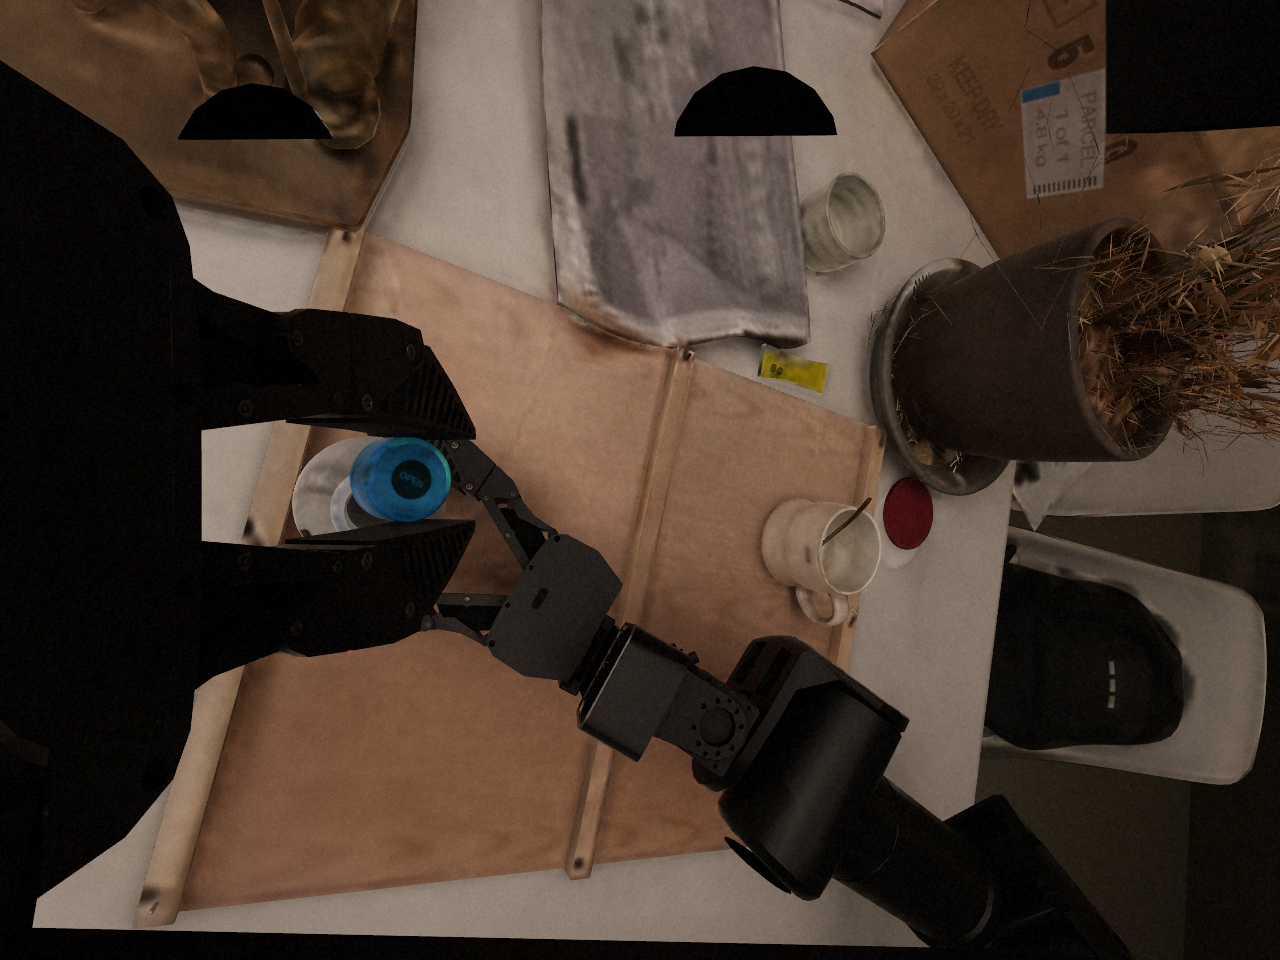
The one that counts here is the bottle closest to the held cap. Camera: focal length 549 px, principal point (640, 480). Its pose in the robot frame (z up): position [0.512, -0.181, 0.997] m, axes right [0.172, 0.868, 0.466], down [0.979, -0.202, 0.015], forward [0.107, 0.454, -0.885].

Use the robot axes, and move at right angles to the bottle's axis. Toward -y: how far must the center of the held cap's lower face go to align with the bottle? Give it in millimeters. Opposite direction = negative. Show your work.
Move to the right ≈ -5.2 mm, along [0.19, 0.98, 0.00]
Move toward the bottom of the picture ≈ 12.7 mm, along [0.98, -0.19, 0.00]
y: -5.2 × 0.98 + 12.7 × -0.19 = -7.5 mm
Final answer: 7.5
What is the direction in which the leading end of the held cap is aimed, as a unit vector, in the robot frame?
[-0.06, -0.27, -0.96]
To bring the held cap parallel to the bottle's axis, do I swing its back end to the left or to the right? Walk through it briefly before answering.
Leading end at (394, 478)
10 mm back along its center line: (404, 479)
If it were straight, that would be at (395, 479)
The difference has a component of 8.4 px to the right
At about 3.02 px/mm, that's 8.4 / 3.02 = 2.8 mm
Its back end leans asin(2.8 / 10) = 16° that way, so its leading end points to the left
Final answer: left
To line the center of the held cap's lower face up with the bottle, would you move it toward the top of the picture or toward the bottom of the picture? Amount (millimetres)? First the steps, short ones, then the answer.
Leading end at (394, 478), bottle at (377, 511)
Gap along the axis ≈ 11.6 mm
Pushed straight on, it lands at (391, 478)
Its miss has a component of 32.4 px toward the top of the picture
Scale that way ≈ 2.55 px/mm
Offset = 32.4 / 2.55 = 12.7 mm
Final answer: down, 12.7 mm
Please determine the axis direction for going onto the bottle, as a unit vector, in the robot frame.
[0.00, 0.00, -1.00]
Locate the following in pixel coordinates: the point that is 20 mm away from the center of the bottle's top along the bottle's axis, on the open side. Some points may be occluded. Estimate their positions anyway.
(380, 514)
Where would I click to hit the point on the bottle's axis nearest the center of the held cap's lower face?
(379, 513)
